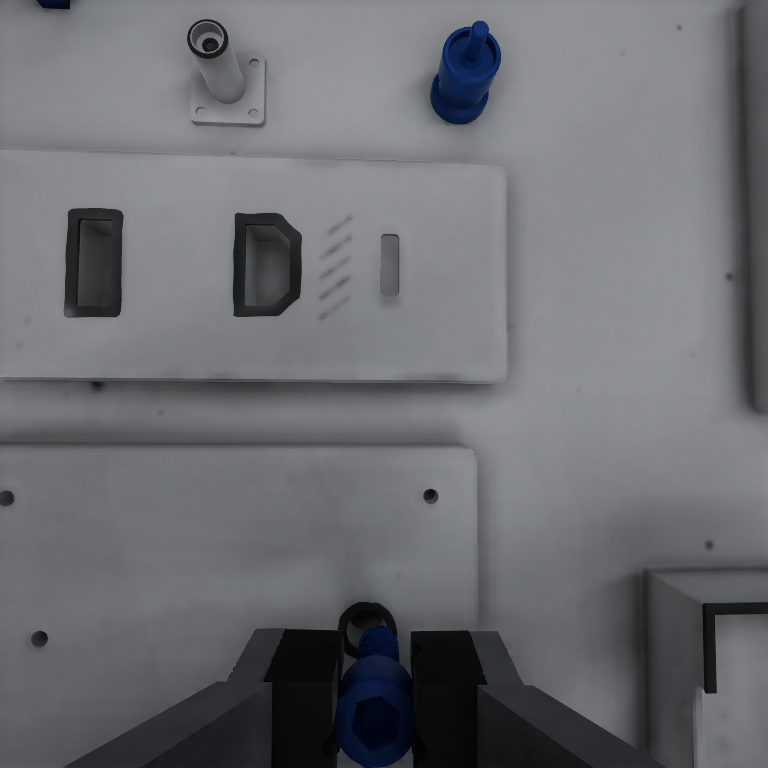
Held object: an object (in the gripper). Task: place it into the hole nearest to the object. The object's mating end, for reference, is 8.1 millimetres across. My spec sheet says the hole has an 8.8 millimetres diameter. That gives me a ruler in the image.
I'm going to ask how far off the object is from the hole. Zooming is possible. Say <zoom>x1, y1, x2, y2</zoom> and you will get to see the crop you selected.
<zoom>290, 570, 470, 750</zoom>
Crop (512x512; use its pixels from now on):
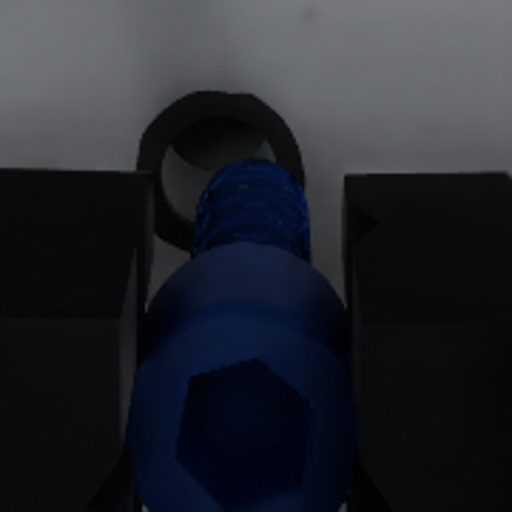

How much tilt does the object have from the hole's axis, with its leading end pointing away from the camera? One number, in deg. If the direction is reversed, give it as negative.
5.6

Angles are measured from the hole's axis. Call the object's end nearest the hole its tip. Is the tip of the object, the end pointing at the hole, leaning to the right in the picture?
Yes

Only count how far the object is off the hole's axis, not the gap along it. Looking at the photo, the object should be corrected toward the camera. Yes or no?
Yes

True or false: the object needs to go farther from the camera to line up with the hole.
False

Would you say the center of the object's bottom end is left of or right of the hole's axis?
Right

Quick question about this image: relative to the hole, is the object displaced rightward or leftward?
It's displaced rightward.

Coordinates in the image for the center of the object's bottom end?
(253, 213)

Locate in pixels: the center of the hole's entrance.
(219, 174)

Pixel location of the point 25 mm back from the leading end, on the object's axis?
(243, 401)

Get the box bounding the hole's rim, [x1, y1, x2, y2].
[161, 115, 277, 234]

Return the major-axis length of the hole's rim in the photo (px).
119 px

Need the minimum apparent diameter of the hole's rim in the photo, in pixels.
115 px

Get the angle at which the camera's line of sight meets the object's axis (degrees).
21.0°

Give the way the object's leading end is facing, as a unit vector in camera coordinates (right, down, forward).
[0.01, 0.14, 0.99]

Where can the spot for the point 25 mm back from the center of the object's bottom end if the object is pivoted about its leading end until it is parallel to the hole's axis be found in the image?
(272, 447)

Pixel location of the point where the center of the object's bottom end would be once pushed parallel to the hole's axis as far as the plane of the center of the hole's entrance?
(250, 184)

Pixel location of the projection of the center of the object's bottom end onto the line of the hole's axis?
(220, 204)
